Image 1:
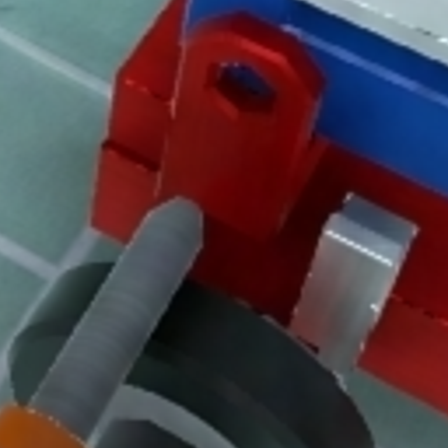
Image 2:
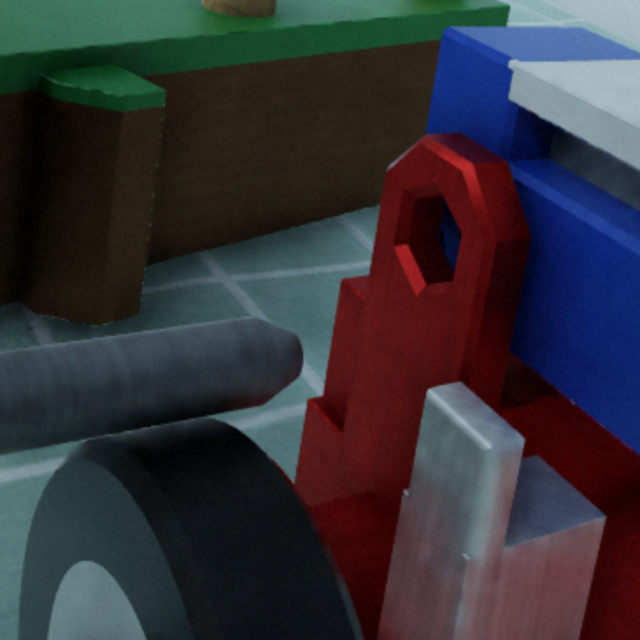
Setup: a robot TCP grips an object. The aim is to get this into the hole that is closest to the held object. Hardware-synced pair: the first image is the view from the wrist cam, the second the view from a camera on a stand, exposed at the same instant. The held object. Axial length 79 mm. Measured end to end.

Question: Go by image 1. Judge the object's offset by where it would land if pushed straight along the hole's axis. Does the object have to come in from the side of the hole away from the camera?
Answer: Yes
